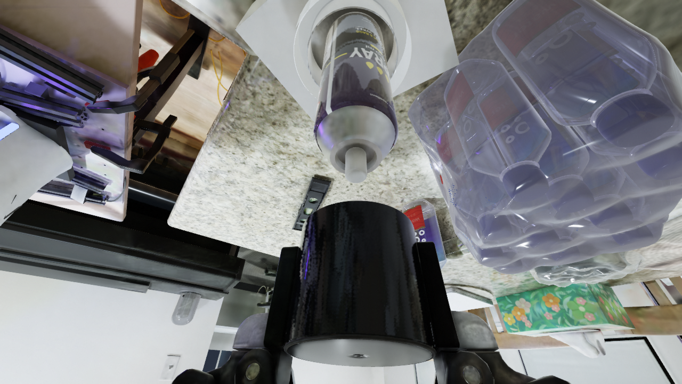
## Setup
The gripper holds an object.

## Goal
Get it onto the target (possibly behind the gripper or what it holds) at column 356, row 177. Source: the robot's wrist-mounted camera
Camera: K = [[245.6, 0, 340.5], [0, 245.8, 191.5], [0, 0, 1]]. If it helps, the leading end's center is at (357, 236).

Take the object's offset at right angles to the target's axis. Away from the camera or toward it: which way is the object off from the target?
away
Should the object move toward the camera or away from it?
toward
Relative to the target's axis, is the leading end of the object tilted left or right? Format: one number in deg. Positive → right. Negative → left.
0
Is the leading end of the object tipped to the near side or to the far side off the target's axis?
Far side
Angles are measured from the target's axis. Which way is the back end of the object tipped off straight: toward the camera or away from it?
The back end is tipped toward the camera.
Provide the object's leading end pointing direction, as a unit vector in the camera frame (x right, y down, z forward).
[0.04, -0.74, 0.67]
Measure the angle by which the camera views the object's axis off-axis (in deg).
58 degrees
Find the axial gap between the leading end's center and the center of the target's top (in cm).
3.3 cm
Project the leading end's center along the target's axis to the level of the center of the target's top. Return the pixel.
(356, 181)
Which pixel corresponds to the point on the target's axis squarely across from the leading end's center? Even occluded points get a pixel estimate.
(356, 233)
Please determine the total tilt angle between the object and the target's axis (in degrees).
6 degrees
